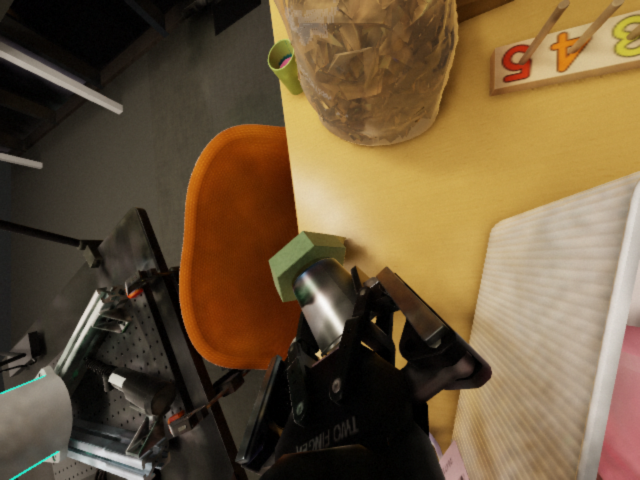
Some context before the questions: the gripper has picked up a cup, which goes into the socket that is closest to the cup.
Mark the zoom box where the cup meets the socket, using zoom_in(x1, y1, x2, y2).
zoom_in(230, 220, 370, 360)
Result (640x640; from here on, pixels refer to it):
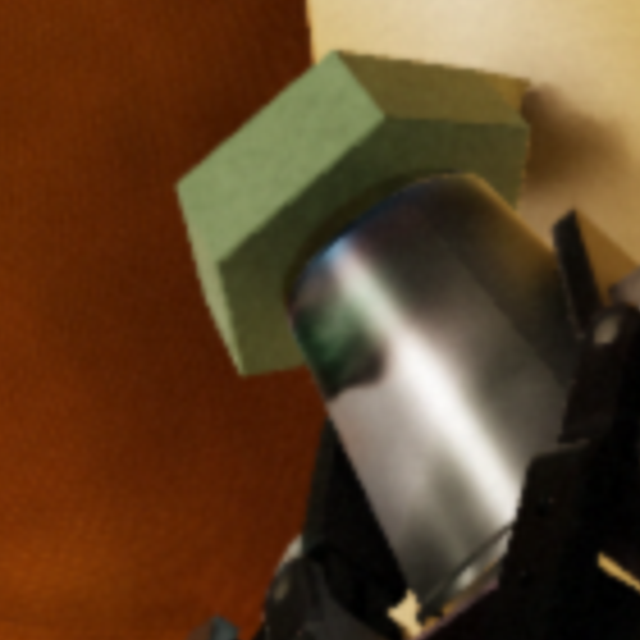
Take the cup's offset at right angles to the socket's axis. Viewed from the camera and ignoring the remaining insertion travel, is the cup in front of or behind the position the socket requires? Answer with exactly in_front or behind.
in_front
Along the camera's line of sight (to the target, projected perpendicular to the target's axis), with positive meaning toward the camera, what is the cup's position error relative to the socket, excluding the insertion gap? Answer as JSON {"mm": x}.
{"mm": 18.7}
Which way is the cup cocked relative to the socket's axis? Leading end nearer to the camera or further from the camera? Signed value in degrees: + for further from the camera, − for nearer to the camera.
-10
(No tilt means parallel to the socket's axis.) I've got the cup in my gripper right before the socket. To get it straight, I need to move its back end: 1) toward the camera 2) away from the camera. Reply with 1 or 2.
1
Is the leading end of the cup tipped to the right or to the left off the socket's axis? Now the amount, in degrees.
left, 1°
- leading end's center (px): [387, 250]
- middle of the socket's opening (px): [386, 253]
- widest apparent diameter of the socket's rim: 229 px
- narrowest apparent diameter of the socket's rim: 119 px
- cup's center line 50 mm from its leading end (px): [525, 446]
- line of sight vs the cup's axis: 69°
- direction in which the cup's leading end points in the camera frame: [-0.55, -0.68, 0.48]
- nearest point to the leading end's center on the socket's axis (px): [408, 285]
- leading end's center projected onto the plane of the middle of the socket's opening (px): [364, 217]
